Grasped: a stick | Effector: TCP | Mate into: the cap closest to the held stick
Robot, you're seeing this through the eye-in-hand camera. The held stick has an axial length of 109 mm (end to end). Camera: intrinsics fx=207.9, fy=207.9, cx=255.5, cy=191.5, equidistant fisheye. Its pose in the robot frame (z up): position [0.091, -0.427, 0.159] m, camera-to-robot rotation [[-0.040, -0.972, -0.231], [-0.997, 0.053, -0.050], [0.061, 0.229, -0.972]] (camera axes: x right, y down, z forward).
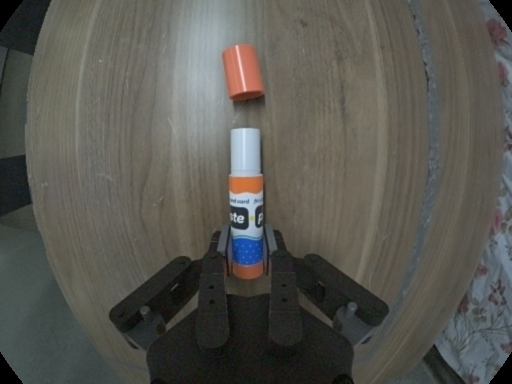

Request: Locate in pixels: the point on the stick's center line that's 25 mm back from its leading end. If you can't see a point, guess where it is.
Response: (245, 165)
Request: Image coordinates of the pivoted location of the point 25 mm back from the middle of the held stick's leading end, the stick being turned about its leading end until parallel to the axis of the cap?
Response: (251, 164)
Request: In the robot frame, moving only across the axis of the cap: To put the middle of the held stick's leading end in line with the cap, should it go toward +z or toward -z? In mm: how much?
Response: Unclear from this view: somewhere between 2.0 mm -z and 11.0 mm +z. A closer look or another angle would help.
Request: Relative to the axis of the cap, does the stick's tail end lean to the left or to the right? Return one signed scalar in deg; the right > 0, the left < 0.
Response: -9
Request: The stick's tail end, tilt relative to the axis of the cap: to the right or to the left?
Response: left
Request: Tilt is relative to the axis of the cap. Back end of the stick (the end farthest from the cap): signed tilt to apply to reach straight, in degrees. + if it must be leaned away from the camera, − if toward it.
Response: 4°
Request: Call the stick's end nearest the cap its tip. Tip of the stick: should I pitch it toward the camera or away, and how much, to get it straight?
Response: Toward, 4°
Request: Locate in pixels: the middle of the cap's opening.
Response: (246, 95)
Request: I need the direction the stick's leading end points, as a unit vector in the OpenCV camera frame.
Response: [-0.01, -0.99, -0.17]
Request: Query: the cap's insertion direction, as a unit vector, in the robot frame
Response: [0.99, 0.13, 0.00]
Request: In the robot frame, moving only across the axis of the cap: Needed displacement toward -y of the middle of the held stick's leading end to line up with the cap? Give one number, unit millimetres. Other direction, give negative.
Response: 5.2
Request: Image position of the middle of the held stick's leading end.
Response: (245, 130)
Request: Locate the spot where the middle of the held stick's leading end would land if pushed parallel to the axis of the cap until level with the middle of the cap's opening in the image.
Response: (239, 97)
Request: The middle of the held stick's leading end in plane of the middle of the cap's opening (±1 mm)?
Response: no
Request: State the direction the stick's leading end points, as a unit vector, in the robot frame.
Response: [1.00, -0.03, -0.06]
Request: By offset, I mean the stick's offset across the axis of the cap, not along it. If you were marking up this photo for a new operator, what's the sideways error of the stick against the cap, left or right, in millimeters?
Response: Left, 5.3 mm
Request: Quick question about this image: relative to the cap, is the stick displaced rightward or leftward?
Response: It's displaced leftward.
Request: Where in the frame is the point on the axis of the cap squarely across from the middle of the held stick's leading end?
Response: (252, 128)
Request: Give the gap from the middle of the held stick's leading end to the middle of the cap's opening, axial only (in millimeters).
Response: 24.5
